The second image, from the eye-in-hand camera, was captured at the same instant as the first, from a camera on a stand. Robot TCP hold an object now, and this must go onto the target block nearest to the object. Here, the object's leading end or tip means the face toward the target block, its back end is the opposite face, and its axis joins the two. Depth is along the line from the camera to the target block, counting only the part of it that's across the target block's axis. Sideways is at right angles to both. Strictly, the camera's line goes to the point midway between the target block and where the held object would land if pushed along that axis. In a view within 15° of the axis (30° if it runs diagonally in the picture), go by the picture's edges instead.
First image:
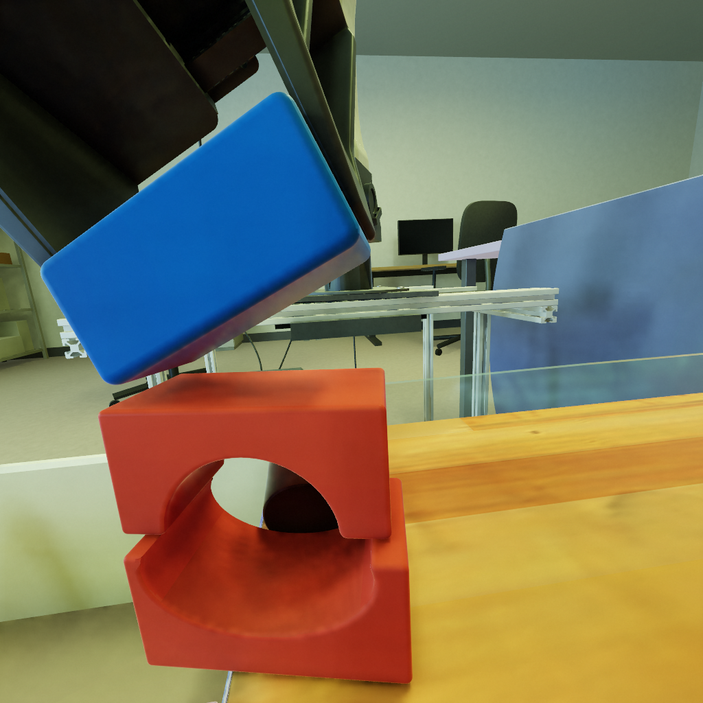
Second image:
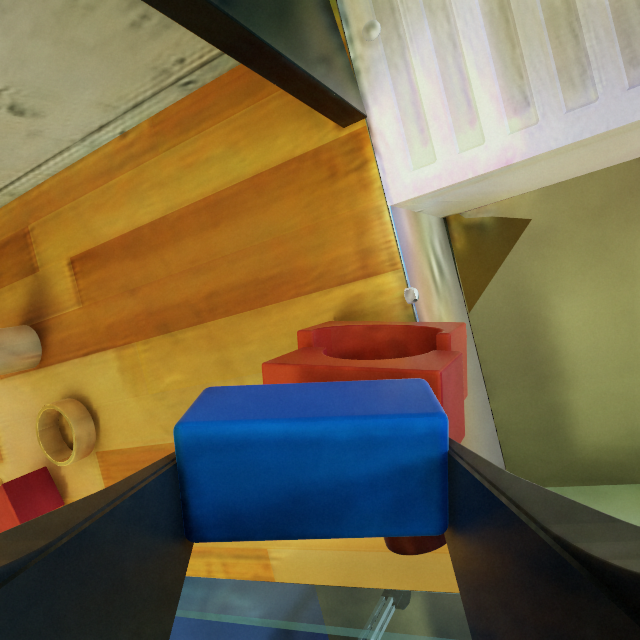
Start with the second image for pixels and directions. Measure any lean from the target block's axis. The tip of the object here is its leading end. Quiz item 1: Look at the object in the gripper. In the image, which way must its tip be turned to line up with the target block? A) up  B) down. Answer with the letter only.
B
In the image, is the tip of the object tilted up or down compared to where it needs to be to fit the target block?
up
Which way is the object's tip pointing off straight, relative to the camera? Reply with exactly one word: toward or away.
away
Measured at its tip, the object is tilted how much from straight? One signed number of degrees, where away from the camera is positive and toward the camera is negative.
+19°
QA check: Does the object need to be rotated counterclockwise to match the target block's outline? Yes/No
Yes
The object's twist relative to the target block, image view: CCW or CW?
CW
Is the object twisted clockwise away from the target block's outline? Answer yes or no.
Yes
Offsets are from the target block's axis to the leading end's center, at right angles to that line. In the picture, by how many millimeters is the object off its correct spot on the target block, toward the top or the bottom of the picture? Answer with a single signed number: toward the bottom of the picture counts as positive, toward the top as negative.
-0.6 mm
